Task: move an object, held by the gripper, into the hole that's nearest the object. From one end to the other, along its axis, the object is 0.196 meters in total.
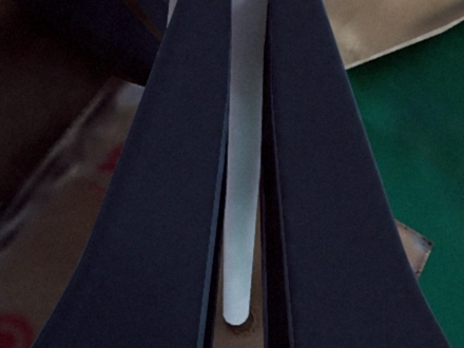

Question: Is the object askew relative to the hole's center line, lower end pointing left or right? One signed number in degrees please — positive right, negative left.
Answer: +4
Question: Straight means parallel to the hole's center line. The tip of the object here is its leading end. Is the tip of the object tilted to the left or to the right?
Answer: The tip is tilted to the right.
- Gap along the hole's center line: 5 mm
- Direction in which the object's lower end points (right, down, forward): [-0.04, 0.58, 0.81]
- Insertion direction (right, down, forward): [-0.10, 0.54, 0.83]
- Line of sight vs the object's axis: 18 deg
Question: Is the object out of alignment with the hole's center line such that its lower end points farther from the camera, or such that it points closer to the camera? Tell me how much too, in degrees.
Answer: Closer, 2 deg
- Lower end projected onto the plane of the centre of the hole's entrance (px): (233, 320)
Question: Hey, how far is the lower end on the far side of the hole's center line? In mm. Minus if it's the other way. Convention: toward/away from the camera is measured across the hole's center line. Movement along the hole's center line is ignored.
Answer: 0
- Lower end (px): (235, 313)
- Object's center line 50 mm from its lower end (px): (240, 198)
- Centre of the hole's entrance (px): (242, 320)
